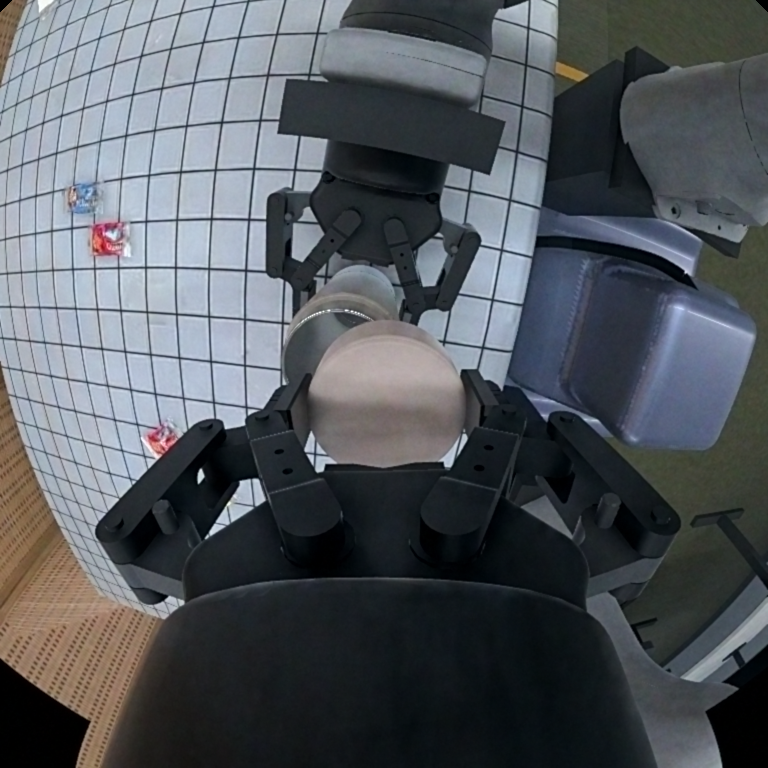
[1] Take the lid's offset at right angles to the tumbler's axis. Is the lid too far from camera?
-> Yes

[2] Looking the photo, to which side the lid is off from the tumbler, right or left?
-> Right

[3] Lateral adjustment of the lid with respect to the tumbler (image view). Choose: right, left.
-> Left

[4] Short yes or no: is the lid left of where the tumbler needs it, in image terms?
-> No
